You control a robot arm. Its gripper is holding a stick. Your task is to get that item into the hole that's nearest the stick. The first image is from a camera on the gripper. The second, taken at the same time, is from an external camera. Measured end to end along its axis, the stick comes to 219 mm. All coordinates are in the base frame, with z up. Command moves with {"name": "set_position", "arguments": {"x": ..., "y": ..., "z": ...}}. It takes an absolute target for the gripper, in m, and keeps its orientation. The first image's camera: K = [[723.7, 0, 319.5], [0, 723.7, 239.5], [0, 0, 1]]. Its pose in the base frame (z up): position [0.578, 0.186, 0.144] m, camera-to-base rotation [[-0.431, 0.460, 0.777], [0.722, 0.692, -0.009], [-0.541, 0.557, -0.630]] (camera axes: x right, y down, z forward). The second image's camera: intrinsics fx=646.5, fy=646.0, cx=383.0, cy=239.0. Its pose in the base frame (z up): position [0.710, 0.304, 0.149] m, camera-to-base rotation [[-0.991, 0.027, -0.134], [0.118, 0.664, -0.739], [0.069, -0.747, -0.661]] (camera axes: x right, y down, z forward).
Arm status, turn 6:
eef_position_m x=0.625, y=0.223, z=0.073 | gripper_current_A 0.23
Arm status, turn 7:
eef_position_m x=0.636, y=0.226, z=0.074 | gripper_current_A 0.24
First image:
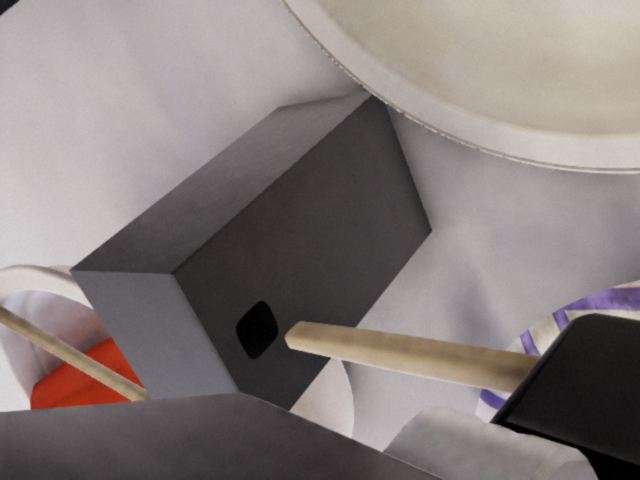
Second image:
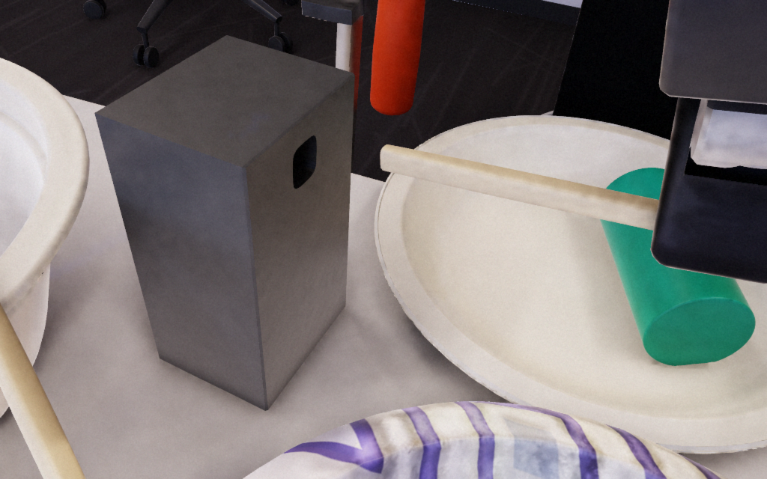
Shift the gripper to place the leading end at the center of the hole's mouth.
{"name": "set_position", "arguments": {"x": 0.652, "y": 0.221, "z": 0.069}}
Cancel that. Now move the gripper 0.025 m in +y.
{"name": "set_position", "arguments": {"x": 0.636, "y": 0.251, "z": 0.074}}
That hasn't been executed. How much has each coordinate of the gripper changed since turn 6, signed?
x=0.011, y=0.003, z=0.001
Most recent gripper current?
0.24 A
